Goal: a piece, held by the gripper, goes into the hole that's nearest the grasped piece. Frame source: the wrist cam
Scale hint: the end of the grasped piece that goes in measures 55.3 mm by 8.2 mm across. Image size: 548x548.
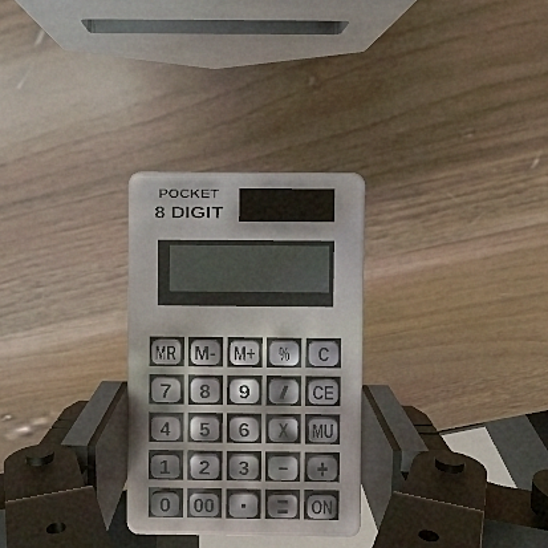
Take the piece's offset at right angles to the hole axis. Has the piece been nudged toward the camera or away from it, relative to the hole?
Away from it
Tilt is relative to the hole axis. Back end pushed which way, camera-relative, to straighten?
Away from the camera.
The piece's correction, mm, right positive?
-7.0 mm
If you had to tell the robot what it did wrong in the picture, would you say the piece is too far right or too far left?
I'd say it's too far right.
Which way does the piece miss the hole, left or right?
right
